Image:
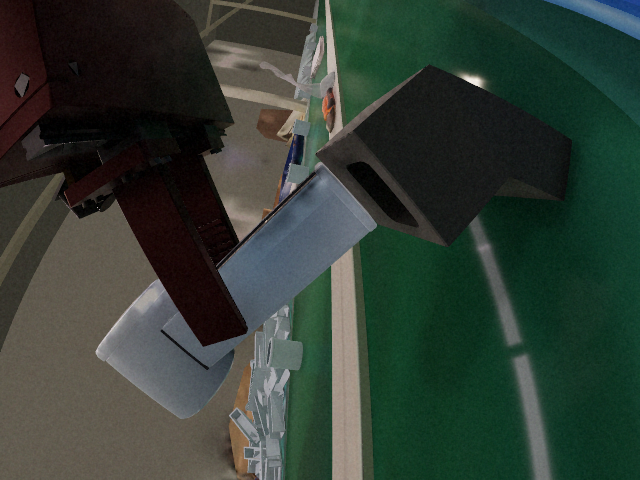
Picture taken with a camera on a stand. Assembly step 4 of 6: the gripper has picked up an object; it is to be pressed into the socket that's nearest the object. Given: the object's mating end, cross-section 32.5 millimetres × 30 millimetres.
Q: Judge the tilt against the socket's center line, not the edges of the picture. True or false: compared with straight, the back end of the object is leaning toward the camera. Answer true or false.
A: false
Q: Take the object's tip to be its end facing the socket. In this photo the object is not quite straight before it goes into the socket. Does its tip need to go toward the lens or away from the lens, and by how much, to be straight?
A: Away from the lens, 12°
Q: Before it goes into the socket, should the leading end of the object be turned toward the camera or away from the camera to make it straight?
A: away
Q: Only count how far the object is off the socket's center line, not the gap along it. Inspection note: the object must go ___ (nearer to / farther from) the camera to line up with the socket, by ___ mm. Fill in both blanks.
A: Nearer to, 6.7 mm
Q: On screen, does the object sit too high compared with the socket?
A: Yes
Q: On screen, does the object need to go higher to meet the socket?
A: No
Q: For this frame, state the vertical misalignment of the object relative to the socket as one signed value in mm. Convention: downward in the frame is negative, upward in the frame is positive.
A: +10.1 mm
